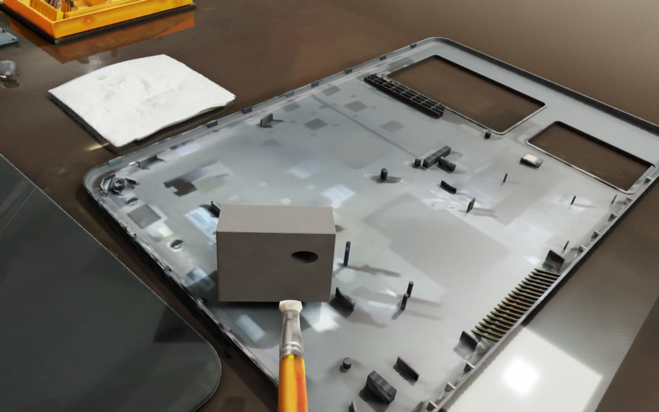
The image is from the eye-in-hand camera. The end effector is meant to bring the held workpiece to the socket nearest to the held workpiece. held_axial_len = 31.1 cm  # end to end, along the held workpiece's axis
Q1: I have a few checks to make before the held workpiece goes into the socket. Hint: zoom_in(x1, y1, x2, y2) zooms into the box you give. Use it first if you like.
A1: zoom_in(210, 210, 380, 380)
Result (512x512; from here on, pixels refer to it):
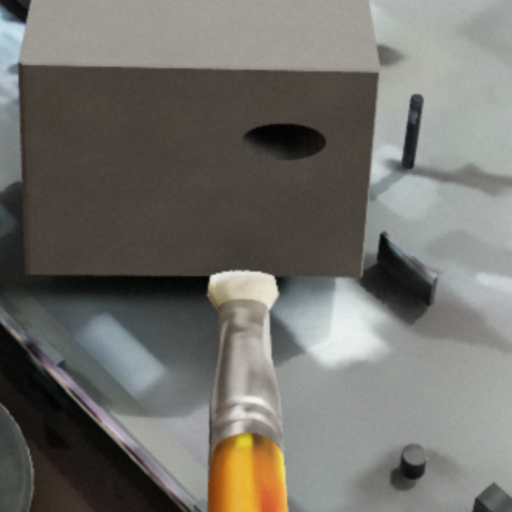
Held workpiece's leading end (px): [242, 272]
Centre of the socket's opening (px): [283, 141]
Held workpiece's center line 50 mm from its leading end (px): [246, 496]
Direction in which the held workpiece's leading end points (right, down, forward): [-0.08, -0.34, 0.94]
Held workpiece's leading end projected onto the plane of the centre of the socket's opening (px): [240, 169]
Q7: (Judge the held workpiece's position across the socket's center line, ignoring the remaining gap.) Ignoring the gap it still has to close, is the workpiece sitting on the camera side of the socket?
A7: No
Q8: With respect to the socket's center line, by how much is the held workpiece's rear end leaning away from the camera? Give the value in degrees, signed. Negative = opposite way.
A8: -8
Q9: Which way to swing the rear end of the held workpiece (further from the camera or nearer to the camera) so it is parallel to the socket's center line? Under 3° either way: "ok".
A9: Further
